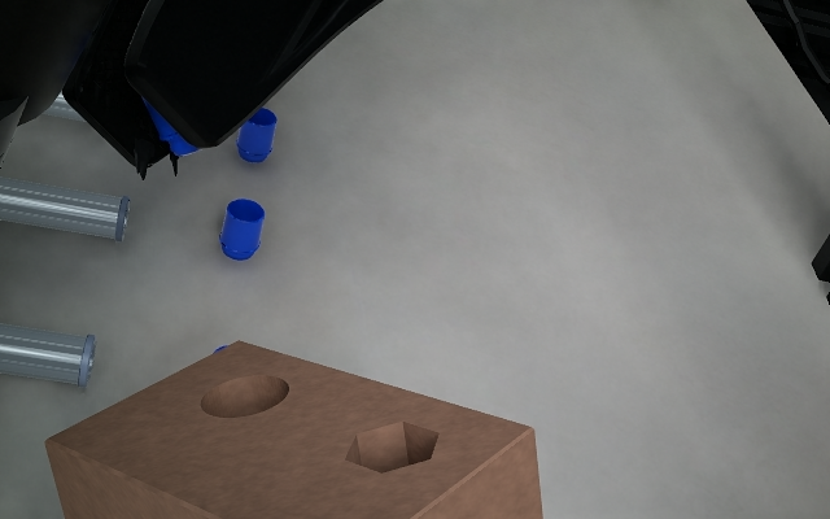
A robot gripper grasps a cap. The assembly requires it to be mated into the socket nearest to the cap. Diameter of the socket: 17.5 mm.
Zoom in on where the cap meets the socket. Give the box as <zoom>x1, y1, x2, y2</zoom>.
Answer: <zoom>0, 80, 420, 500</zoom>
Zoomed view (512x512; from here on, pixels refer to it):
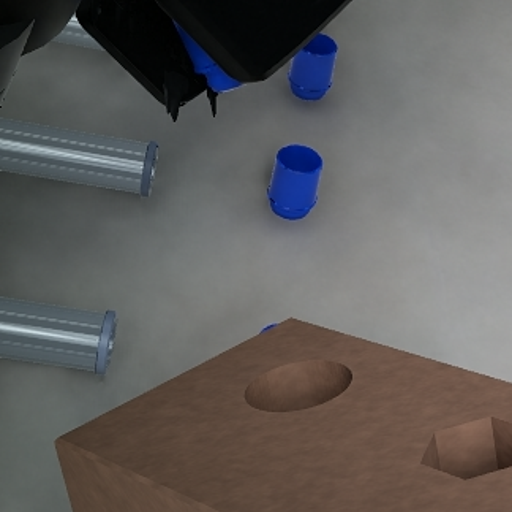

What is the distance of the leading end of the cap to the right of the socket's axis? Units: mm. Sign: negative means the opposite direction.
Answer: 0.9

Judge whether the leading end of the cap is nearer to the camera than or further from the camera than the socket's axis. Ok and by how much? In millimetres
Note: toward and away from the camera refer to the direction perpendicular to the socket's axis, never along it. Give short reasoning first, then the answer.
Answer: Leading end at (244, 79), socket at (298, 385)
Gap along the axis ≈ 48.8 mm
Pushed straight in, it lands at (299, 362)
Its miss has a component of 22.1 px further from the camera
Scale that way ≈ 2.62 px/mm
Offset = 22.1 / 2.62 = 8.4 mm
=> further, 8.4 mm

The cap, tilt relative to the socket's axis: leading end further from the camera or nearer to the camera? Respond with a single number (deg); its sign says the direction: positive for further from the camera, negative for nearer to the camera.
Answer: -4

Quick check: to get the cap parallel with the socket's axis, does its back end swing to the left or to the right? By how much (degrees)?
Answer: right, 15°

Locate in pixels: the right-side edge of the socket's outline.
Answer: (352, 373)

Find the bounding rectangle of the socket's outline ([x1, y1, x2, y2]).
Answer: [244, 360, 352, 412]

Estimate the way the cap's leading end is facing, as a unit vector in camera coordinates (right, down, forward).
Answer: [0.38, 0.87, 0.32]
